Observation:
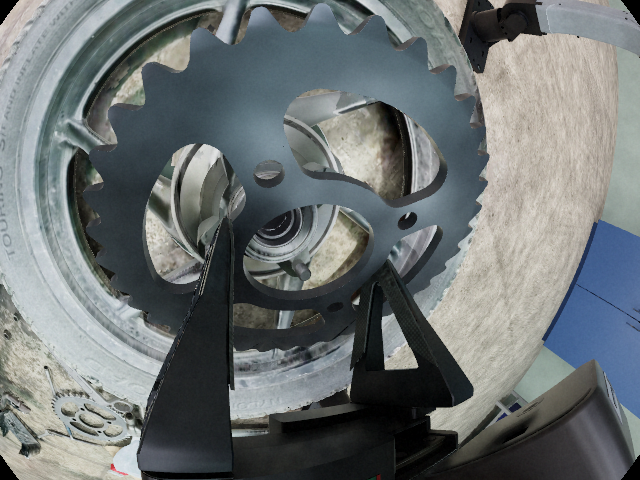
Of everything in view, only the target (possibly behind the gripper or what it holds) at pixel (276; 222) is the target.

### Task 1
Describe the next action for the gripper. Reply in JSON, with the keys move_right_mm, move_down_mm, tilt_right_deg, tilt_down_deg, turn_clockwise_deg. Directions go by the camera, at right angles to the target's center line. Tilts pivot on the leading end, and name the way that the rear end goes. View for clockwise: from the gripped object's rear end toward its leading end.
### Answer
{"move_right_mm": -3.2, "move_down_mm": 1.0, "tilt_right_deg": 6, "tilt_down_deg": -21, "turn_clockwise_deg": 0}

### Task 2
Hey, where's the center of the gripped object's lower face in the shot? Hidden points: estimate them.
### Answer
(308, 250)

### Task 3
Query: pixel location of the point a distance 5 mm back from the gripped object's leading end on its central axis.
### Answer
(310, 258)

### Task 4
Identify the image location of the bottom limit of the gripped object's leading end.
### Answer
(299, 342)

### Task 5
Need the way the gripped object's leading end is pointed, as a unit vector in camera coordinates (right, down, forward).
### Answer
[-0.25, -0.67, 0.70]

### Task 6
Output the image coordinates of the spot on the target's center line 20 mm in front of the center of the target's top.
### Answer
(285, 233)

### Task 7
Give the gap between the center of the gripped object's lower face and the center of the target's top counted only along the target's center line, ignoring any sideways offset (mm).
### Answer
49 mm

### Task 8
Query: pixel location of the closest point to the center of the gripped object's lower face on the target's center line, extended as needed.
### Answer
(301, 253)

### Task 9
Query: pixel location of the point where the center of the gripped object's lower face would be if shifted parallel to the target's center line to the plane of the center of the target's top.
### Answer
(281, 220)
